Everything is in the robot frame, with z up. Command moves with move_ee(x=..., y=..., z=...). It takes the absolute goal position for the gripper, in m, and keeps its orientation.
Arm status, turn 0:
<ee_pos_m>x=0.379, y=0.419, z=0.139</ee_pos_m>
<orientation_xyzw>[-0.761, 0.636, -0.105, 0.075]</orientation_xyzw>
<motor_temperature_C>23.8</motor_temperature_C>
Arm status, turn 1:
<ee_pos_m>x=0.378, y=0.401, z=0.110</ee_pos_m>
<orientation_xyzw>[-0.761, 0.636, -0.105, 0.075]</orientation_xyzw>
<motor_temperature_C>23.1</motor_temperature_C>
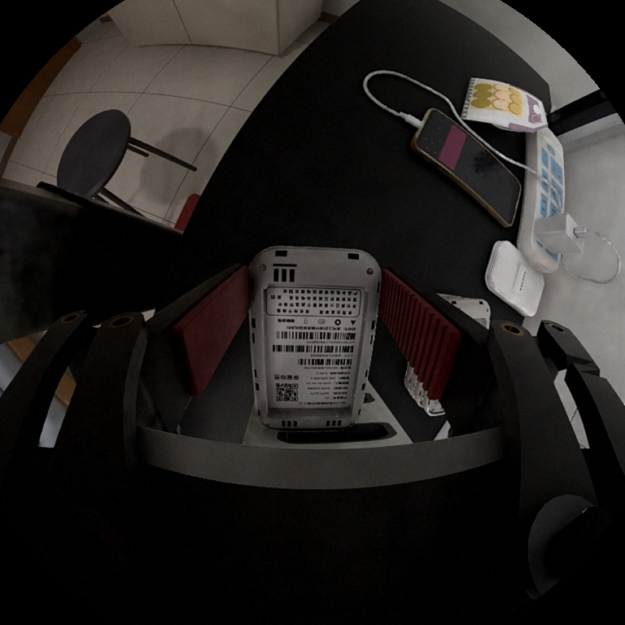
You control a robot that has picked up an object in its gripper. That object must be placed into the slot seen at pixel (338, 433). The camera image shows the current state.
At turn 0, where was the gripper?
x=0.379, y=0.419, z=0.139
